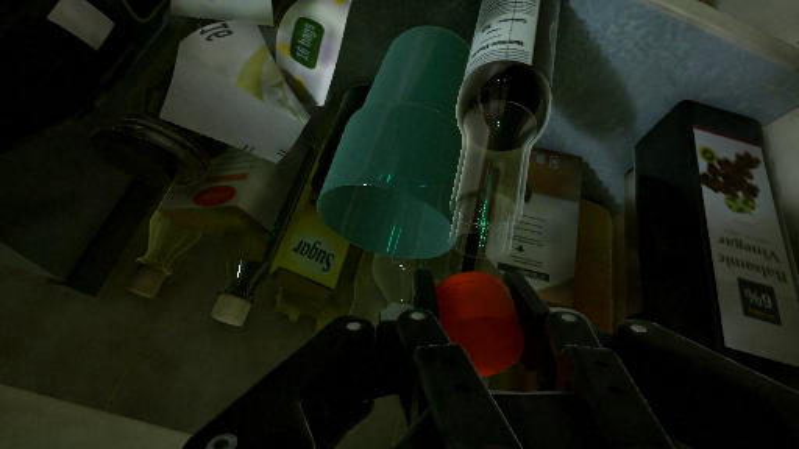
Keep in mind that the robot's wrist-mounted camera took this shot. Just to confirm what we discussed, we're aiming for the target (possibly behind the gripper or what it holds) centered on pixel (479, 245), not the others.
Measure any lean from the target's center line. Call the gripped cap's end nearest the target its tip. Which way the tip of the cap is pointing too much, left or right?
It points too much to the left.
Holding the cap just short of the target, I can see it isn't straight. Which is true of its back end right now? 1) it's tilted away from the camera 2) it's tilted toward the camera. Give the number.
2
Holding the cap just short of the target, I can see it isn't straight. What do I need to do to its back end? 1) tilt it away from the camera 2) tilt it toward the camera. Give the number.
1
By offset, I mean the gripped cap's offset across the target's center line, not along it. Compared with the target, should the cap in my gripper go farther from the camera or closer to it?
It should go farther from the camera.
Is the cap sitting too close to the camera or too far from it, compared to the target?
Too close
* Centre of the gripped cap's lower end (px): [469, 303]
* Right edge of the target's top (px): [510, 251]
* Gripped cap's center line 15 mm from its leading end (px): [475, 332]
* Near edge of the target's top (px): [481, 230]
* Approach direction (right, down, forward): [0.24, -0.85, 0.46]
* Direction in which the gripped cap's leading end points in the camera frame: [-0.01, -0.54, 0.84]
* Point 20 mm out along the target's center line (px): [471, 289]
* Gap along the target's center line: 26.7 mm
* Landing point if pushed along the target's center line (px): [479, 242]
